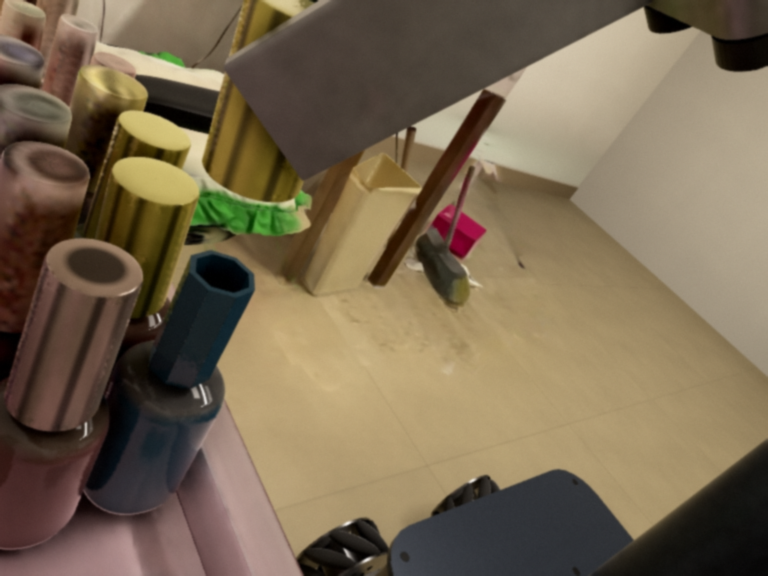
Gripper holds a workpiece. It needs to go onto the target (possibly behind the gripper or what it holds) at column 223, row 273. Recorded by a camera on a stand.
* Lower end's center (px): [252, 175]
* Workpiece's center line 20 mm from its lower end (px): [279, 86]
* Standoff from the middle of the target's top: 24.4 mm
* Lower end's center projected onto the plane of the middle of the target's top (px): [212, 262]
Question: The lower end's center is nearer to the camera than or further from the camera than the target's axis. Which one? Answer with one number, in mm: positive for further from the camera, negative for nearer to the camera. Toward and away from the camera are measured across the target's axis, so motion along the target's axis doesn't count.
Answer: 2.1
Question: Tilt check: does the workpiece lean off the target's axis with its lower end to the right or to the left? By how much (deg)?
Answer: 6 degrees right
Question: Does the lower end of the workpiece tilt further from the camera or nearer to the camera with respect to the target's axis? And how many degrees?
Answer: 1 degree further
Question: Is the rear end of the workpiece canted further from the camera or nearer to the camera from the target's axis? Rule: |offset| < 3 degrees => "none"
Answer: none
